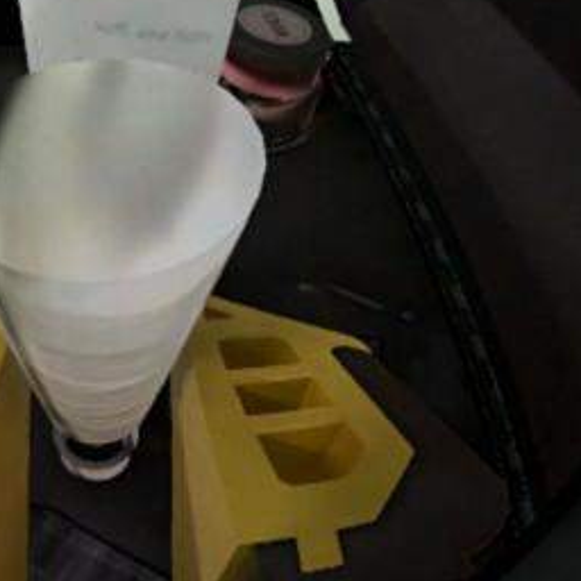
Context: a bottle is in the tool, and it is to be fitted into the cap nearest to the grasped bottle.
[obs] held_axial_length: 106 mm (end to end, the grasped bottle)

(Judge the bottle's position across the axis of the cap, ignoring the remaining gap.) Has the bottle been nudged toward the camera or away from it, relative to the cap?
Away from it

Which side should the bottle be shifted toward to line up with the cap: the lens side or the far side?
the lens side

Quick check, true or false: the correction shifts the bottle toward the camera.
True

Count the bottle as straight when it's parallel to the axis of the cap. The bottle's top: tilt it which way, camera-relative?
Away from the camera.

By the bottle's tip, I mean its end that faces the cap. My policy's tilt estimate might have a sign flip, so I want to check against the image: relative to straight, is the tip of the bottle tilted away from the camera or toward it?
The tip is tilted away from the camera.
